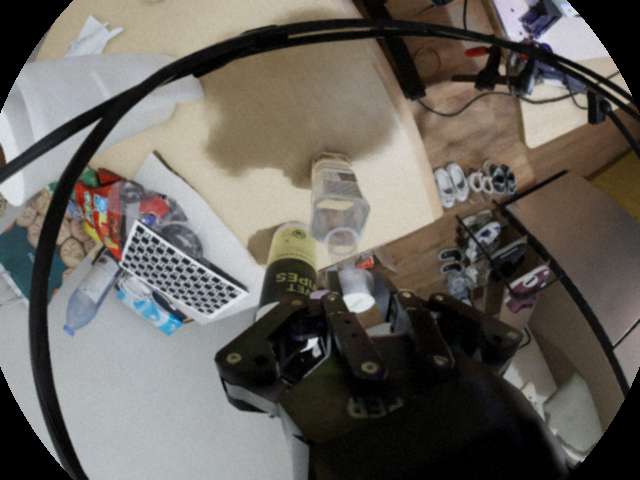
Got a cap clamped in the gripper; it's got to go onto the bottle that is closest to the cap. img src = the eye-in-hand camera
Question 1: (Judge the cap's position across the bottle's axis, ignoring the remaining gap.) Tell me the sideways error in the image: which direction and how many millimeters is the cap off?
Right, 3 mm

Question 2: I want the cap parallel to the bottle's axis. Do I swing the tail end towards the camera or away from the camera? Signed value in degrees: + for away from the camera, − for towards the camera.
-7

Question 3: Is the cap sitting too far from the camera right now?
Yes

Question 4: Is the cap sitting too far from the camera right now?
Yes
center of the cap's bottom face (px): [351, 280]
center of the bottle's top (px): [344, 256]
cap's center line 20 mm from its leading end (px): [354, 302]
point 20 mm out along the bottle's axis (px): [346, 273]
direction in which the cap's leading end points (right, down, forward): [-0.04, -0.69, 0.72]
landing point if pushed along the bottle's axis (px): [348, 258]
